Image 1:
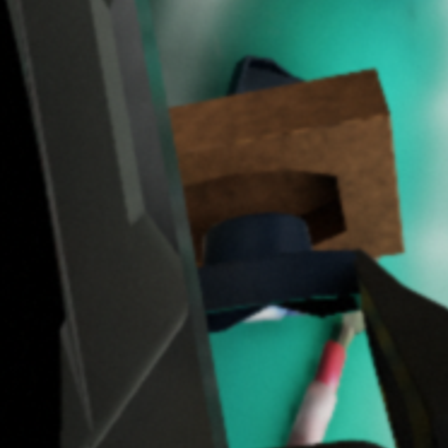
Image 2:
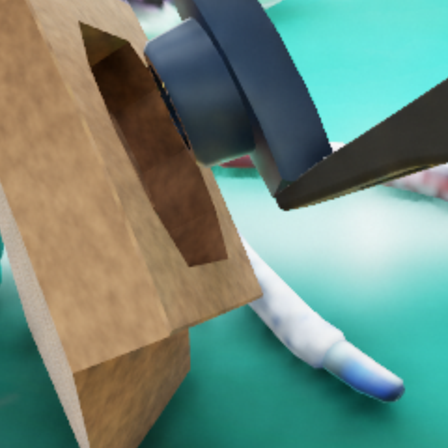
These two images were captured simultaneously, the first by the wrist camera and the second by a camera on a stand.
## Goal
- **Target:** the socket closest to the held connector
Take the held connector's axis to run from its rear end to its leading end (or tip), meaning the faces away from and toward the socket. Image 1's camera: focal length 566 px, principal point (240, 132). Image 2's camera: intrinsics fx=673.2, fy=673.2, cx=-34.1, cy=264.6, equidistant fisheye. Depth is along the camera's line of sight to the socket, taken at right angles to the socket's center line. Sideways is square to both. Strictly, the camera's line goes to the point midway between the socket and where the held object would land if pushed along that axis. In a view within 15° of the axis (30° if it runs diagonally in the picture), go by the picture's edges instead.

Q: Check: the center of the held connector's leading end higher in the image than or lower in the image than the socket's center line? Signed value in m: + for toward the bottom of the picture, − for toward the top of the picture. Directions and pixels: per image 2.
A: -0.0046
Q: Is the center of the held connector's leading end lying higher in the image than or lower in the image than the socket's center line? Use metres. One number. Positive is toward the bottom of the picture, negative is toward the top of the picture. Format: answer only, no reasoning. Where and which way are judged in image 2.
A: -0.0046
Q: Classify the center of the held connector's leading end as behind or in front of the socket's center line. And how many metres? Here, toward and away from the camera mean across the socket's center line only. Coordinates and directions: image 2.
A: 0.0024 m in front
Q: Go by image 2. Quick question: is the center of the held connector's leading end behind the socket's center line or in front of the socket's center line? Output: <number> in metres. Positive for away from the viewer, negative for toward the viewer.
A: -0.0024
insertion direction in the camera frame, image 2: [-0.67, 0.38, 0.64]
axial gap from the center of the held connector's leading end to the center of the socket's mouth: 0.0070 m
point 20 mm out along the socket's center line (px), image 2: (236, 94)
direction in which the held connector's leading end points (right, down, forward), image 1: [-0.09, -0.87, 0.48]
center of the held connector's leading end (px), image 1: (254, 227)
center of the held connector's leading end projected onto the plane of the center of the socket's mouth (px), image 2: (142, 123)
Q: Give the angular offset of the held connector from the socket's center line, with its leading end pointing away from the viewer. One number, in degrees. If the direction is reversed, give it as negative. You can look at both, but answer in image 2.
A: -23
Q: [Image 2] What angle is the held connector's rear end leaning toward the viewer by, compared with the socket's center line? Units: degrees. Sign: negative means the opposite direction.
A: -23
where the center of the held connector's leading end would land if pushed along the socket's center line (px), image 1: (254, 209)
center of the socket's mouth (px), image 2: (157, 140)
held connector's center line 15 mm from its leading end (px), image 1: (260, 282)
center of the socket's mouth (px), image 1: (244, 219)
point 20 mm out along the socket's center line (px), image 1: (244, 276)
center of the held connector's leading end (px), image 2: (169, 107)
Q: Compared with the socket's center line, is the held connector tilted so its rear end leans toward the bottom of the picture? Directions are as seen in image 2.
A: yes
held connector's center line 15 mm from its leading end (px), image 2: (235, 78)
